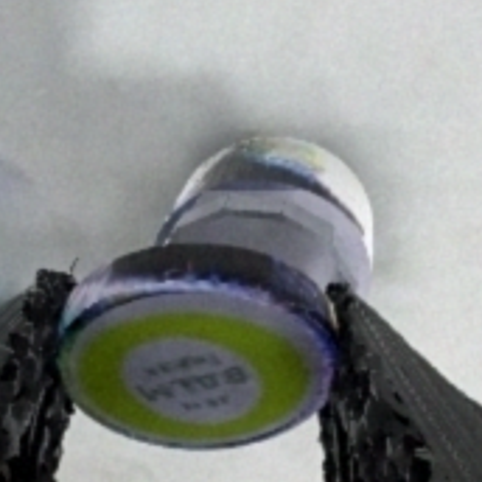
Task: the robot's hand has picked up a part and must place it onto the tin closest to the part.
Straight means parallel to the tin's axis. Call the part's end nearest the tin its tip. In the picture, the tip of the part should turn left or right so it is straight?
right

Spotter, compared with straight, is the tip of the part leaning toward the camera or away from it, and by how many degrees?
Toward the camera, 4°

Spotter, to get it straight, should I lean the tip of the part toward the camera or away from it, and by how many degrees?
Away from the camera, 4°

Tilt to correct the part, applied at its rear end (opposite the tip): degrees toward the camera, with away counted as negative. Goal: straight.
4°

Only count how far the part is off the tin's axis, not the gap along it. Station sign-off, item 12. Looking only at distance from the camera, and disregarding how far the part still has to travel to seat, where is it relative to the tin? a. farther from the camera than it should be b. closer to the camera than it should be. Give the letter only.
b

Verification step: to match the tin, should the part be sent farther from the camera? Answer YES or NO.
YES

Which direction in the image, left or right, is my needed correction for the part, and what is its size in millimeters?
Right, 6 mm
